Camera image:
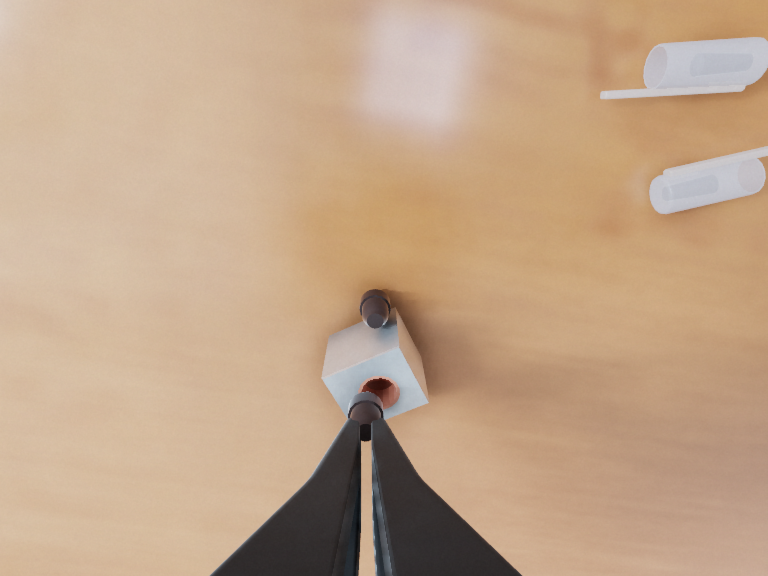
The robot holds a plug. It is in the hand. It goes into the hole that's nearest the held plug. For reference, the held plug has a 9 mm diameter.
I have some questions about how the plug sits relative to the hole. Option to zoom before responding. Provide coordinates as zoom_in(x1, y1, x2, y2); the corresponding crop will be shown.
zoom_in(310, 330, 440, 460)
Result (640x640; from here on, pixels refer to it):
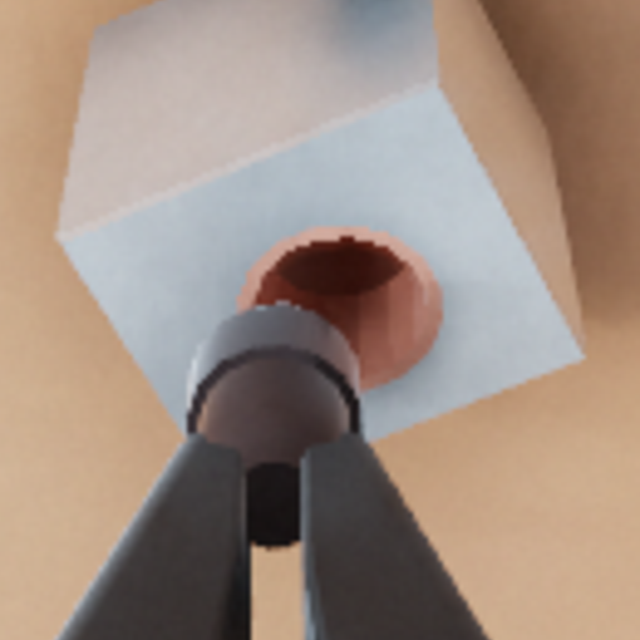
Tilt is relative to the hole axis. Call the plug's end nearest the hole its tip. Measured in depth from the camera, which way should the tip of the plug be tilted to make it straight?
Toward the camera
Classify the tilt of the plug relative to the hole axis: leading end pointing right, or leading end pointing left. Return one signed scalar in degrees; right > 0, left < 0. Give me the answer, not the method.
0
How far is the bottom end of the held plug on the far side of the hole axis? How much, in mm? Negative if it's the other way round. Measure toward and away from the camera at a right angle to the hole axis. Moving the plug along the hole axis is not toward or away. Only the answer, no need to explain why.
0.8
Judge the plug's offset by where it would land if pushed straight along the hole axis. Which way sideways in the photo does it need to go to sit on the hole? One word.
right
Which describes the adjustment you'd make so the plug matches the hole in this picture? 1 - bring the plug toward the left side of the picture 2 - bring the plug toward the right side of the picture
2
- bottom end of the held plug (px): (275, 371)
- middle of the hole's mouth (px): (340, 310)
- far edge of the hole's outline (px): (340, 381)
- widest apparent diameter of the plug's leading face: 170 px
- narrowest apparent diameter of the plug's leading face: 150 px
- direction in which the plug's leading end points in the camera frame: [-0.03, -0.25, 0.97]
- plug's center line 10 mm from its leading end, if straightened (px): (272, 499)
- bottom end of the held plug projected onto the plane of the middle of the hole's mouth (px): (276, 322)
